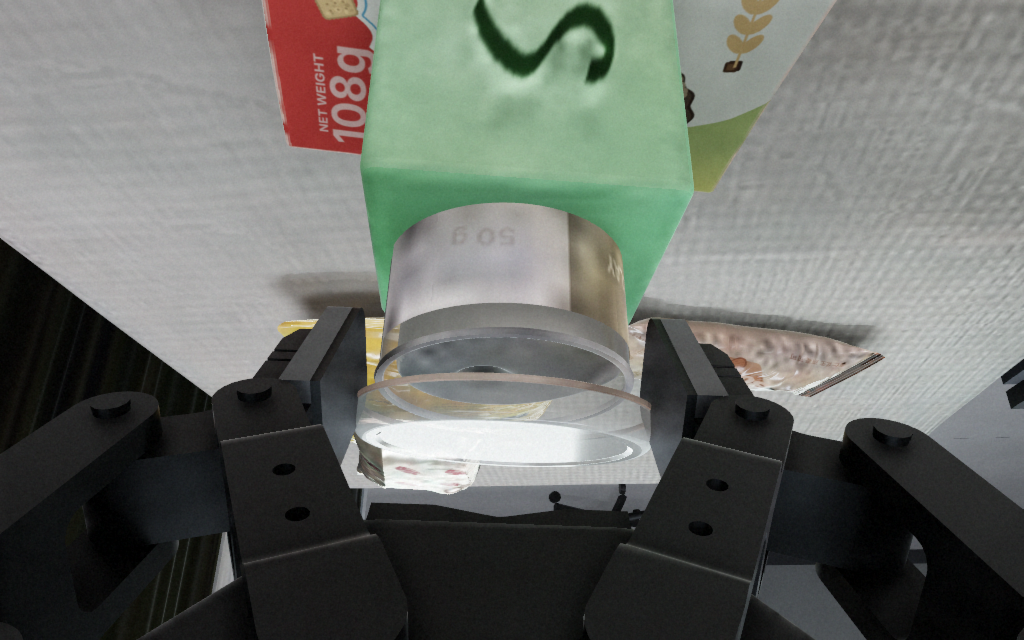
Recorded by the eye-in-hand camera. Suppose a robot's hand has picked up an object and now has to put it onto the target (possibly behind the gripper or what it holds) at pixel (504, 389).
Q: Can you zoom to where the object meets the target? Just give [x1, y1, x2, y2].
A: [210, 100, 750, 640]
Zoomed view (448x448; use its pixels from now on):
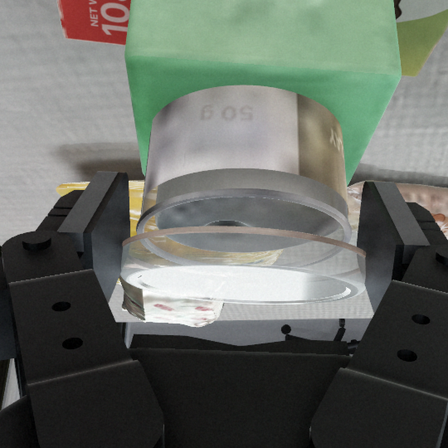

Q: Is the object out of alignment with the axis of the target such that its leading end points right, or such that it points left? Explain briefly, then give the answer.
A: Leading end at [245, 256]
10 mm back along its center line: [243, 296]
If it were straight, that would be at [244, 295]
The difference has a component of 1.5 px left
At about 4.01 px/mm, that's 1.5 / 4.01 = 0.4 mm
Its tail end leans asin(0.4 / 10) = 2° that way, so its leading end points right
Final answer: Right

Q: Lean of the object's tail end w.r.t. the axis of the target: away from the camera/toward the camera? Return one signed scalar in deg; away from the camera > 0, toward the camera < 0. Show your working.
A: If it were straight, the object would be seen about 70° from end-on
It's seen about 78° from end-on
Its tail end leans 78 - 70 = 8° away from the camera, so its leading end points toward the camera
Final answer: +8

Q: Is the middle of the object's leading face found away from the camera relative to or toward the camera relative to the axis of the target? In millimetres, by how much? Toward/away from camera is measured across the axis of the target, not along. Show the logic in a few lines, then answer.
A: Leading end at [245, 256], target at [244, 240]
Gap along the axis ≈ 8.5 mm
Pushed straight on, it lands at [245, 226]
Its miss has a component of 14.3 px toward the camera
Scale that way ≈ 1.39 px/mm
Offset = 14.3 / 1.39 = 10.3 mm
Final answer: Toward, 10.3 mm

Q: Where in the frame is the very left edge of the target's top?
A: [136, 238]

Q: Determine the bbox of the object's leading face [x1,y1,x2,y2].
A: [119, 225, 370, 279]

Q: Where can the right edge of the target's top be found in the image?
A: [352, 241]

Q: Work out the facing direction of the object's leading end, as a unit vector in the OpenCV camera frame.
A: [0.05, -0.95, 0.31]

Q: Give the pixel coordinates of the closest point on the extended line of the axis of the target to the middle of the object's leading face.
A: [243, 269]
